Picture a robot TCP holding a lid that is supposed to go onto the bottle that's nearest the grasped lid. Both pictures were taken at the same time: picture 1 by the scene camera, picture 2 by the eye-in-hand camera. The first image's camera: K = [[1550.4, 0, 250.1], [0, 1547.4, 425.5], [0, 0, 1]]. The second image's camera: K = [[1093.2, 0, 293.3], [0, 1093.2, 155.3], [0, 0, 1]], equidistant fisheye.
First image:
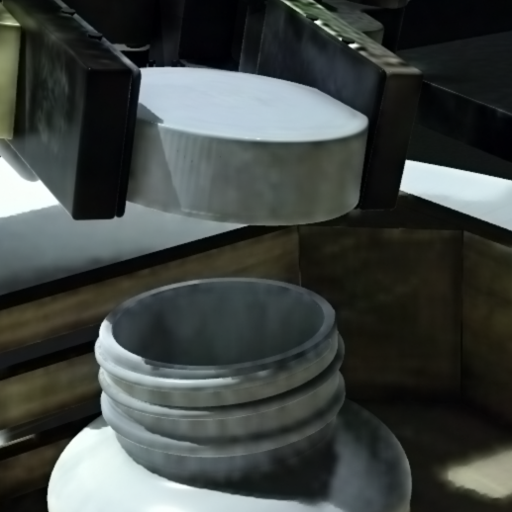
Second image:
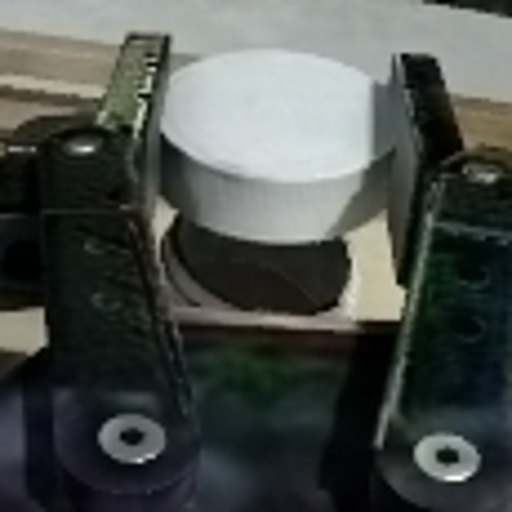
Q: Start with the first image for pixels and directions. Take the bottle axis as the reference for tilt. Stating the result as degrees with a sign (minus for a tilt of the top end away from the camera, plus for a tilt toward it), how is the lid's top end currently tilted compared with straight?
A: -2°
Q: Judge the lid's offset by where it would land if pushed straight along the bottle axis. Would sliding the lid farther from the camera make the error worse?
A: Yes
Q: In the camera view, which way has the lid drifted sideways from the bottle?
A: To the right
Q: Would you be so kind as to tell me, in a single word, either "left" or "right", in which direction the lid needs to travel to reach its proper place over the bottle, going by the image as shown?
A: left
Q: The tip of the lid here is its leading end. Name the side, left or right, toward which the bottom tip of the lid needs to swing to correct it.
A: right
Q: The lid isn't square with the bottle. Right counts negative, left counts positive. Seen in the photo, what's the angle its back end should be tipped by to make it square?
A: 10°
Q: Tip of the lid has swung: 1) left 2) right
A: 1
